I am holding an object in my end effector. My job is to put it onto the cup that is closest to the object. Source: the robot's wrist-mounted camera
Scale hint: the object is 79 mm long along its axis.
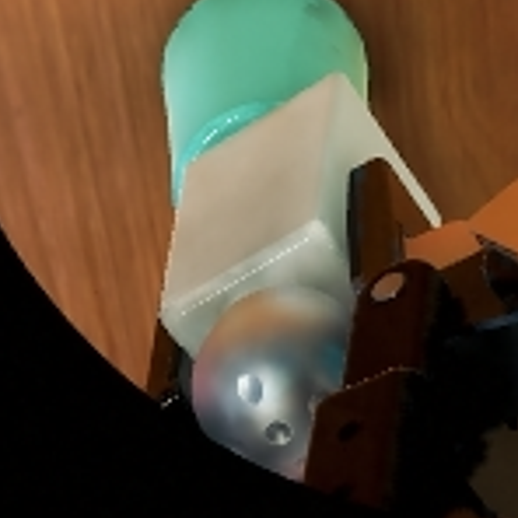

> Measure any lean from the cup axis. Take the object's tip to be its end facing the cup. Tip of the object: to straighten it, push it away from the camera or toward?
Toward
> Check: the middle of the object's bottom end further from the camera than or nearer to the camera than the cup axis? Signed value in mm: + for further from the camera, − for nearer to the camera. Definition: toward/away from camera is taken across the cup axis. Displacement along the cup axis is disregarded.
-3.0
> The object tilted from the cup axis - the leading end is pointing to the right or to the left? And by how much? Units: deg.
Right, 7°
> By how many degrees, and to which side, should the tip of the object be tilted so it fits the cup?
7° to the left
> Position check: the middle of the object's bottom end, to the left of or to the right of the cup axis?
Right
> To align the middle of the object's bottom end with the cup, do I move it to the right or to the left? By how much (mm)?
Left, 7.2 mm
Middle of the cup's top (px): (275, 198)
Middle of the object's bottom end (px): (312, 192)
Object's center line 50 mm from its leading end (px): (294, 323)
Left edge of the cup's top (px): (175, 210)
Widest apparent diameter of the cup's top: 200 px
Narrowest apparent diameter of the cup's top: 178 px
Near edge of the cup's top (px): (263, 105)
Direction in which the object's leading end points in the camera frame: [0.06, -0.41, 0.91]
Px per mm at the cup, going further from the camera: 4.7
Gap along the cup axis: 5.2 mm
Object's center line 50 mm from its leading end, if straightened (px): (333, 337)
